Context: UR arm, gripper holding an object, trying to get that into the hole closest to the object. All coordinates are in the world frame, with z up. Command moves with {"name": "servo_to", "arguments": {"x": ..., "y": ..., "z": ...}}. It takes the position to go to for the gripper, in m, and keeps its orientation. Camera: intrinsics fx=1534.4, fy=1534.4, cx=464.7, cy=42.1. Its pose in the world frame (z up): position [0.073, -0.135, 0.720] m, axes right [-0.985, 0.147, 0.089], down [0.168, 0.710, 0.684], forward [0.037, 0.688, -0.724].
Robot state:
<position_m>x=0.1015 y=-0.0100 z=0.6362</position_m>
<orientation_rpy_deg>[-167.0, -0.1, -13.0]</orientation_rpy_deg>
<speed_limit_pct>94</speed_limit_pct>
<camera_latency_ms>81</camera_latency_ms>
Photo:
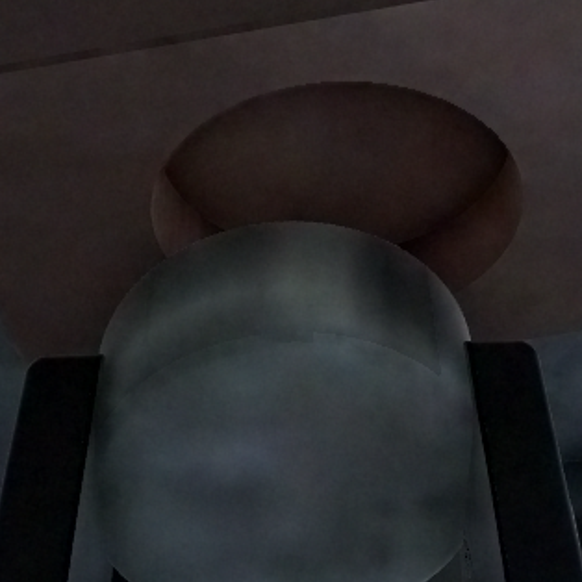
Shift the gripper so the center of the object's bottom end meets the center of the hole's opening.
{"name": "servo_to", "arguments": {"x": 0.0943, "y": -0.0180, "z": 0.6239}}
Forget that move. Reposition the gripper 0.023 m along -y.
{"name": "servo_to", "arguments": {"x": 0.1015, "y": -0.0330, "z": 0.6362}}
